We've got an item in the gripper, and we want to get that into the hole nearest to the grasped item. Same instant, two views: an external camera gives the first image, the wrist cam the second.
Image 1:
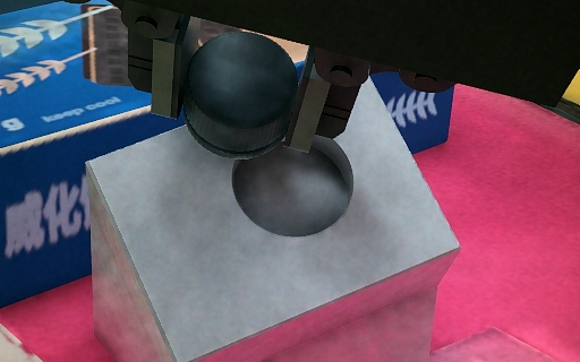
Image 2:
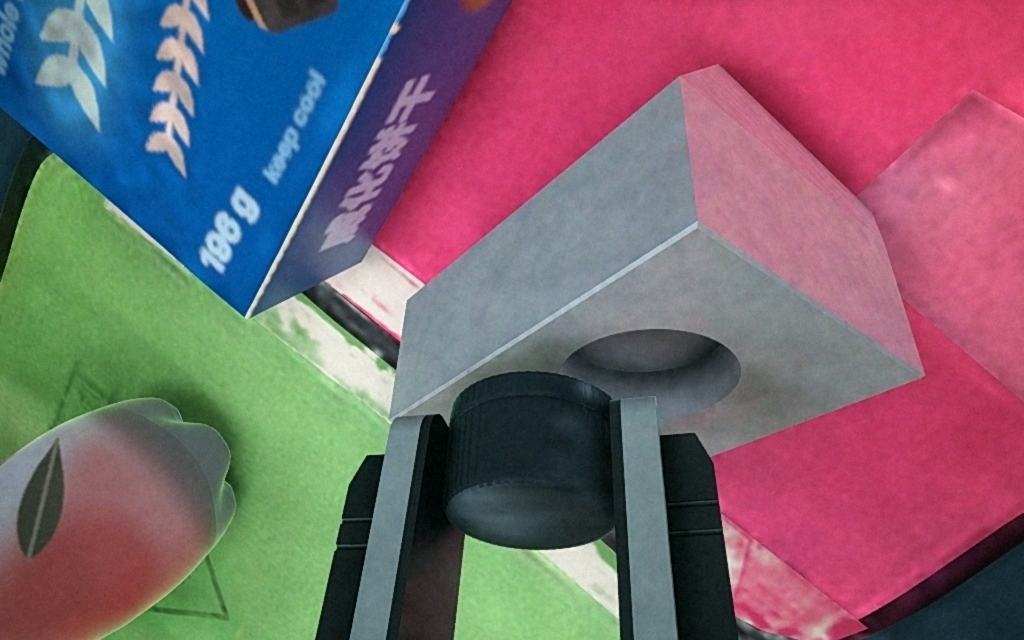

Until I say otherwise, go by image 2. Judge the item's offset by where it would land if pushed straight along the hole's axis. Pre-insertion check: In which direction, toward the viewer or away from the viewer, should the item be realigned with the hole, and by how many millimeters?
Away from the viewer, 7.4 mm
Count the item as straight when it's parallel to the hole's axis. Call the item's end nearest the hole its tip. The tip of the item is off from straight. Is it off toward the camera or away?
away
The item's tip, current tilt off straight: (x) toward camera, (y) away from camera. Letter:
y
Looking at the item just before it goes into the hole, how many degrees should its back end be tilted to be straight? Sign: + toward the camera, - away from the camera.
-2.8°
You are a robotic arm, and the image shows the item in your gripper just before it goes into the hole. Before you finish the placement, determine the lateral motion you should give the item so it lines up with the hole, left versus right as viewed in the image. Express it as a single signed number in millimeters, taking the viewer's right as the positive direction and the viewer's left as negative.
+19.3 mm
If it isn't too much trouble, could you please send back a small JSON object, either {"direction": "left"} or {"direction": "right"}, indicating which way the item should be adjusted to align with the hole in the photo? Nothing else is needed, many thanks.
{"direction": "right"}
